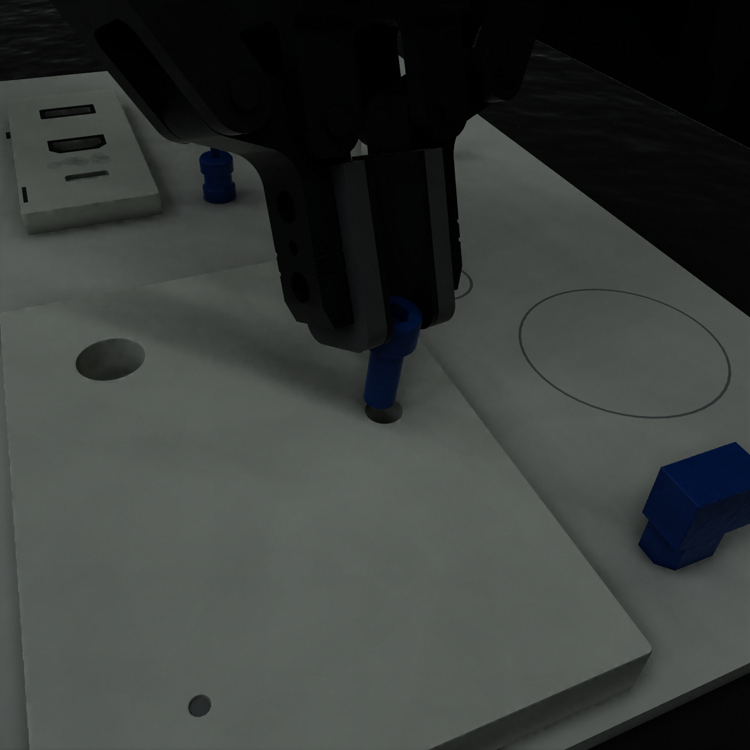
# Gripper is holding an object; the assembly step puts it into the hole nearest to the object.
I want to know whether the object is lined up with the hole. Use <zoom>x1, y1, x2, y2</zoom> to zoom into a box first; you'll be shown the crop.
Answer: <zoom>310, 270, 460, 420</zoom>
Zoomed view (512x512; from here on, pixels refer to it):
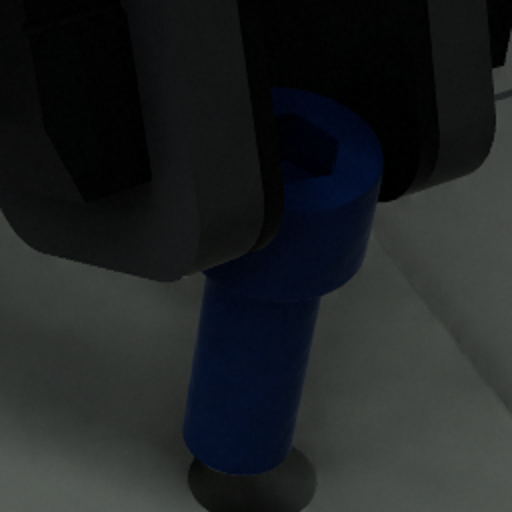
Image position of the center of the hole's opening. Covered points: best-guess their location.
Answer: (252, 477)
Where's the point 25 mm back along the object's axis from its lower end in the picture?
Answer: (284, 166)
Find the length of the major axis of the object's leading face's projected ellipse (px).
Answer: 111 px
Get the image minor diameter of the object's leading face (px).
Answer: 79 px
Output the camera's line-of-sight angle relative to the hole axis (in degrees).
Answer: 47 deg
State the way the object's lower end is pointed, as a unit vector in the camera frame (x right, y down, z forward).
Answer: [-0.12, 0.71, 0.69]
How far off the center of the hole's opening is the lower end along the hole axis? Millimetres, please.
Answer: 3 mm
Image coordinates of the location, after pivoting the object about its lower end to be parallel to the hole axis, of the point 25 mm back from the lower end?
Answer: (251, 148)
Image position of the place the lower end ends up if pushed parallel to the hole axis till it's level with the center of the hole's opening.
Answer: (235, 468)
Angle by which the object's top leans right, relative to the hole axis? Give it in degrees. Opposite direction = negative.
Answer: 5
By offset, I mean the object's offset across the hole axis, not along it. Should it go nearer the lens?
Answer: Yes
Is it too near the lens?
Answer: No
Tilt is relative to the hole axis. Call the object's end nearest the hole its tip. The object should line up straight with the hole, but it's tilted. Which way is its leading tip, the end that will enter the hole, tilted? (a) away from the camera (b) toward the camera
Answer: a
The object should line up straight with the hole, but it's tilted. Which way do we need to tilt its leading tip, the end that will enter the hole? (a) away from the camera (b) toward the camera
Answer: b
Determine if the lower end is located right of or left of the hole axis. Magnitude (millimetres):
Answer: Left, 1 mm
